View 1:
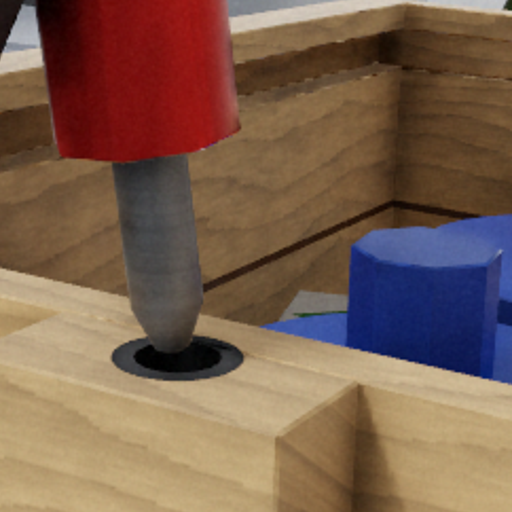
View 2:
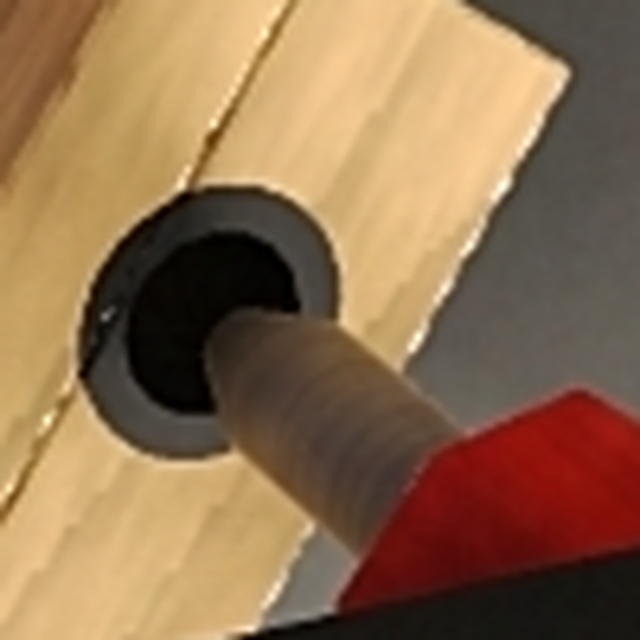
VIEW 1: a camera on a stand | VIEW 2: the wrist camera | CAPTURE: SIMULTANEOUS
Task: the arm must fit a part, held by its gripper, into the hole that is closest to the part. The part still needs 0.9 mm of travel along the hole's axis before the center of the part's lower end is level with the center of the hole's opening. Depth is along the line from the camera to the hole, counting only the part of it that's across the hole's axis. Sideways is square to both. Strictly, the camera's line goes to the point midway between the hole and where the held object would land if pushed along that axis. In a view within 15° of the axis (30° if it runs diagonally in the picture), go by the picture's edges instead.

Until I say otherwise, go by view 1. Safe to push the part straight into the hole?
No. Swing the part's back end 8° right and 2° to the far side, pivoting on its leading end. Then slide it straight in.
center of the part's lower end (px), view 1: (172, 347)
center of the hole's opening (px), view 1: (177, 356)
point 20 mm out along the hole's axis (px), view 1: (183, 120)
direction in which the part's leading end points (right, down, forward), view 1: [0.08, 0.95, 0.29]
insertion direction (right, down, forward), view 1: [-0.05, 0.97, 0.24]
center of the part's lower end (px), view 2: (235, 341)
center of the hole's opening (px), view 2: (213, 323)
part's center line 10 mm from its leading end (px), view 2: (383, 469)
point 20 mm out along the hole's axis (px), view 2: (506, 527)
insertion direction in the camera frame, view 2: [-0.62, -0.35, 0.70]
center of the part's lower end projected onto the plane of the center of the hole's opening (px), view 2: (222, 333)
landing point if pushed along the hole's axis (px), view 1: (172, 358)
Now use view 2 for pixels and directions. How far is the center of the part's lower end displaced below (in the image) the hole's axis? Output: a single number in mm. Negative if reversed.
0.1
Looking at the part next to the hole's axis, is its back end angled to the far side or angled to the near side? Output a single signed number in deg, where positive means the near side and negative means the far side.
-7
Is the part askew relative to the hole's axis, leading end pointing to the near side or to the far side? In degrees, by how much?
7° to the near side
